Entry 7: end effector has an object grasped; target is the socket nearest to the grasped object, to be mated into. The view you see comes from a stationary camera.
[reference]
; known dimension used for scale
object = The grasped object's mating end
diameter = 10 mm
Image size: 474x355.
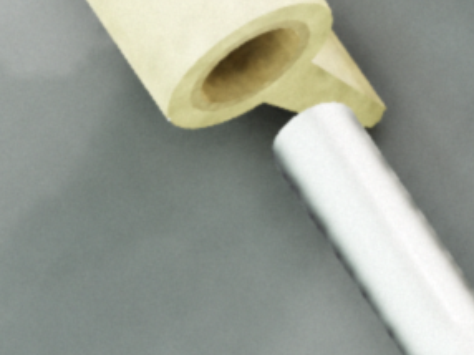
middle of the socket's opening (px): [250, 65]
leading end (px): [312, 136]
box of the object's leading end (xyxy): [271, 102, 354, 170]
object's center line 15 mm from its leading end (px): [378, 234]
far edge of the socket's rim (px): [263, 84]
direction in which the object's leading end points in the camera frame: [-0.43, -0.66, 0.62]
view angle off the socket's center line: 67 degrees
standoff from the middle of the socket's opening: 10 mm
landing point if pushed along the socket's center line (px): [264, 66]

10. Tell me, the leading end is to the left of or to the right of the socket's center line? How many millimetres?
1 mm right

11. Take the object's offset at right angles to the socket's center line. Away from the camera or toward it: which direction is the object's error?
Away from the camera.

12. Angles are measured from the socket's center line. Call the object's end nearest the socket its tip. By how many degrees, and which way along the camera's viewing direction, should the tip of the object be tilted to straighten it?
13° toward the camera

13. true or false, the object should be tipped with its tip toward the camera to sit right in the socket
true
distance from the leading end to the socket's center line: 3 mm
